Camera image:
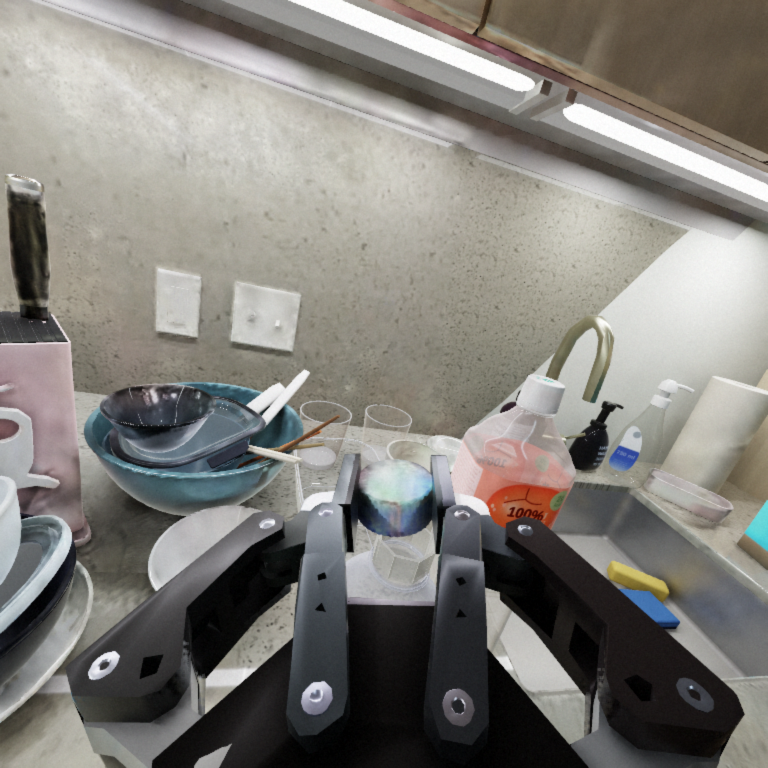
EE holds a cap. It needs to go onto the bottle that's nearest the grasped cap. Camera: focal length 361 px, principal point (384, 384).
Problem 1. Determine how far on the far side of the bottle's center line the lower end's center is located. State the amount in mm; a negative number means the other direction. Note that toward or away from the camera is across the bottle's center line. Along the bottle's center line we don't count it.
-4.7
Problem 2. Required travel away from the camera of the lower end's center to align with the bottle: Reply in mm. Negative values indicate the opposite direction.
4.7
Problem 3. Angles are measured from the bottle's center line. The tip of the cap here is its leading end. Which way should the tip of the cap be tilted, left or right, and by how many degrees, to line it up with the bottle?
Left, 13 degrees
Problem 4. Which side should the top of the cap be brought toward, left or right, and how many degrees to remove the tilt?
Right, 13°
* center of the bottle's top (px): (407, 537)
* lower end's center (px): (394, 509)
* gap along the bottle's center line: 15.4 mm
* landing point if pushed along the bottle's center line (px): (386, 537)
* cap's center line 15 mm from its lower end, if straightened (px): (403, 481)
